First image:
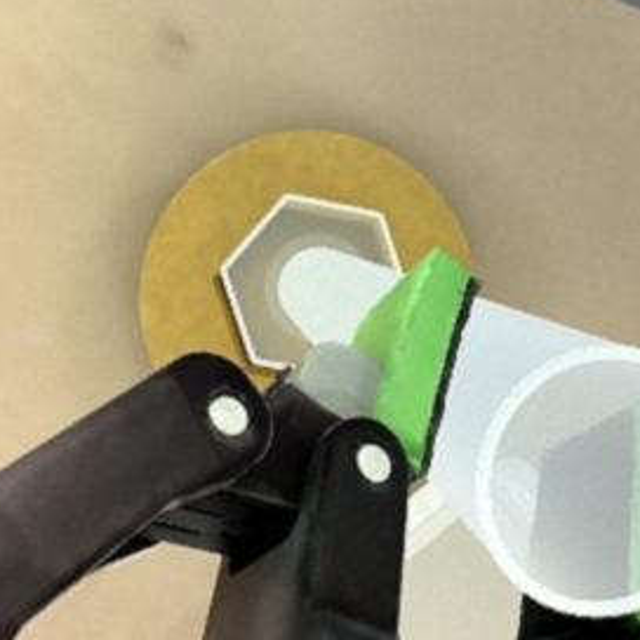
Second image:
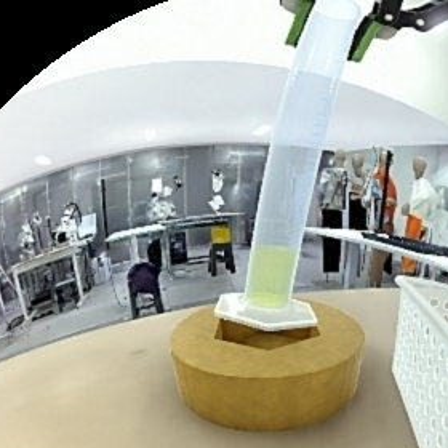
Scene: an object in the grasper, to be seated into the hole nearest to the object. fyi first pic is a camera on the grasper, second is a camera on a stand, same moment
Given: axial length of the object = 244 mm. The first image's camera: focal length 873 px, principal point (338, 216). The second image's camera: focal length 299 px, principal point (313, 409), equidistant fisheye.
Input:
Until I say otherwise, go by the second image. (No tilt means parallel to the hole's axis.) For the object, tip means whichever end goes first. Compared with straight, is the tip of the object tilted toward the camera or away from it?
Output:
The tip is tilted 2° toward the camera.

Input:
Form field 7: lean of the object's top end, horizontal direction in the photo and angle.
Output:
Right, 8°

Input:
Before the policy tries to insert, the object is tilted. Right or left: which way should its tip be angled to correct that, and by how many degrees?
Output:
Right, 8 degrees

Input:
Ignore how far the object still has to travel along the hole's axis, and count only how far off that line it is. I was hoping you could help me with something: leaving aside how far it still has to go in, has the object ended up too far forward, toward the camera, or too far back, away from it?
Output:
back

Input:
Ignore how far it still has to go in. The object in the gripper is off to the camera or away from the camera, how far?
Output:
Away from the camera, 5 mm.

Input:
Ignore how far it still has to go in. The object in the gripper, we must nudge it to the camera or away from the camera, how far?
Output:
To the camera, 5 mm.
